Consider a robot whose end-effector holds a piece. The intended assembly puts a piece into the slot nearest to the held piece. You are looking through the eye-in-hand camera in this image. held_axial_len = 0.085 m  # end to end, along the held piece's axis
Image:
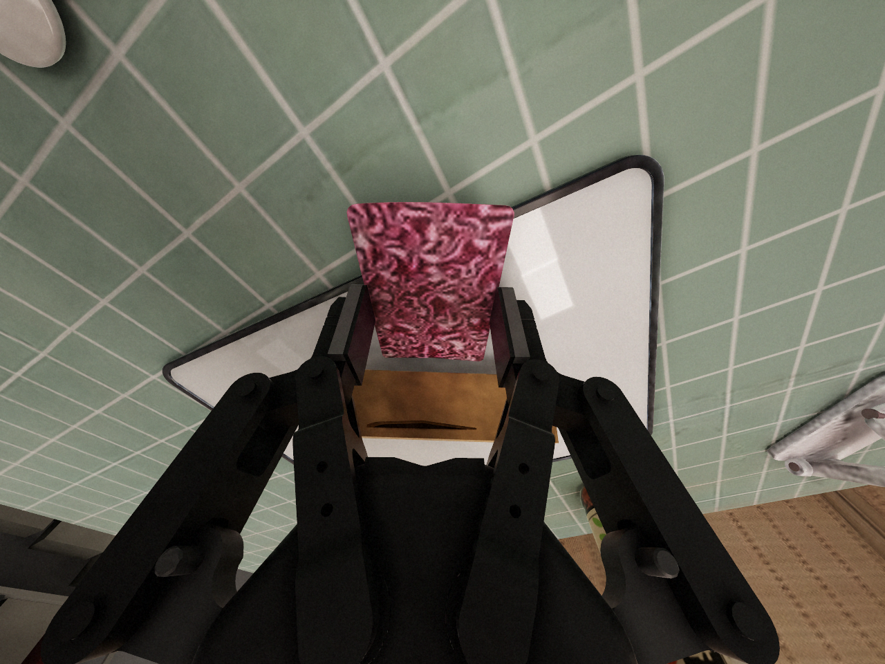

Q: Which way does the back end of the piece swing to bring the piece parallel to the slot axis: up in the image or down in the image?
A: Down

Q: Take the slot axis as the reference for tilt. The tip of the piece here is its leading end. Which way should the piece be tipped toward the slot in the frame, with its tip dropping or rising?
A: rising

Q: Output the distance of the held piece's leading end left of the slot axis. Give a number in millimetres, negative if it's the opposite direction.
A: -6

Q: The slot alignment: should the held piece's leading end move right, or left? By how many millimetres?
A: Left, 6 mm

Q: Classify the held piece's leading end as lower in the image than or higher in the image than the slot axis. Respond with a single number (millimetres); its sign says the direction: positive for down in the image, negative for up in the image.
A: -35

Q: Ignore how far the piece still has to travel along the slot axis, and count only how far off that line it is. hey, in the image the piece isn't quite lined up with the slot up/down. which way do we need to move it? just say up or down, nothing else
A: down

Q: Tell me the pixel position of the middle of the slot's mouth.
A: (421, 424)

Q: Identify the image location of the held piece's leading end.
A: (433, 358)

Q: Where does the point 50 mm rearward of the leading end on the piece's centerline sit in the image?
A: (432, 288)

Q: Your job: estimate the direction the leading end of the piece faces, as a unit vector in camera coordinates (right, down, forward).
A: [-0.02, 0.67, 0.74]

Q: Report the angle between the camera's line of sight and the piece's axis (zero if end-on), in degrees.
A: 36 deg

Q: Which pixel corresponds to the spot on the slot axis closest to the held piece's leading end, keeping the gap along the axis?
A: (421, 423)

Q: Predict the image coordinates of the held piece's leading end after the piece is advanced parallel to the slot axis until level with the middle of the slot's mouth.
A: (433, 361)
